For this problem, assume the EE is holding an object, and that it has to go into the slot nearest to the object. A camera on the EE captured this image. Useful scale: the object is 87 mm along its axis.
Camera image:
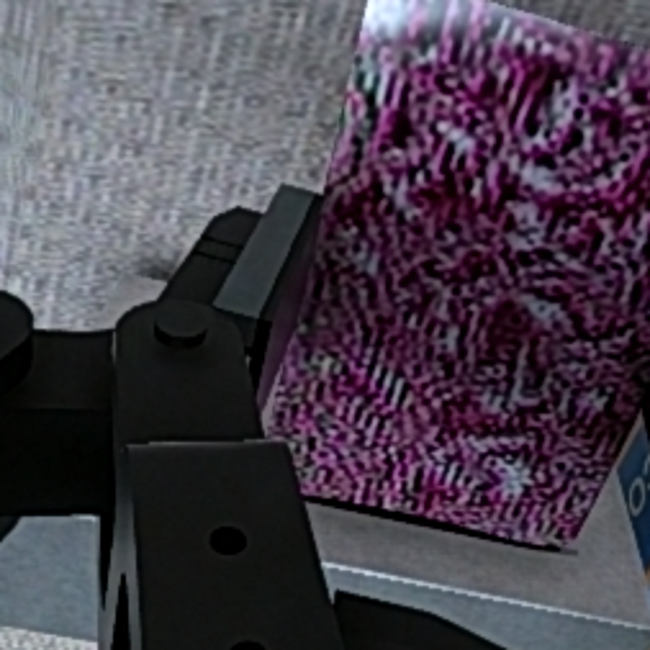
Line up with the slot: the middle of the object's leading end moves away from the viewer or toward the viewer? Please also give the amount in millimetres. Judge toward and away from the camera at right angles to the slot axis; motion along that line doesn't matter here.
Away, 7.8 mm
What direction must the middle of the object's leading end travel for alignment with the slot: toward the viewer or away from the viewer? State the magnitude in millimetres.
Away, 7.8 mm
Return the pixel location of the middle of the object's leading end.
(417, 517)
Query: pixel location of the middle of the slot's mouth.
(413, 518)
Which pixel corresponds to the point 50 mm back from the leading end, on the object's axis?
(503, 277)
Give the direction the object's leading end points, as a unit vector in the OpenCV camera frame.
[-0.26, 0.84, 0.47]
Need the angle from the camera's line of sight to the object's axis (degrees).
47°
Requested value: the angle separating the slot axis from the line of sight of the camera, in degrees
47°
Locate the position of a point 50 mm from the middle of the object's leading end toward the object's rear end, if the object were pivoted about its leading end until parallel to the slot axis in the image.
(508, 278)
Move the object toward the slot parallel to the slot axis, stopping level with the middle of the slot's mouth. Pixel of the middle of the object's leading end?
(405, 548)
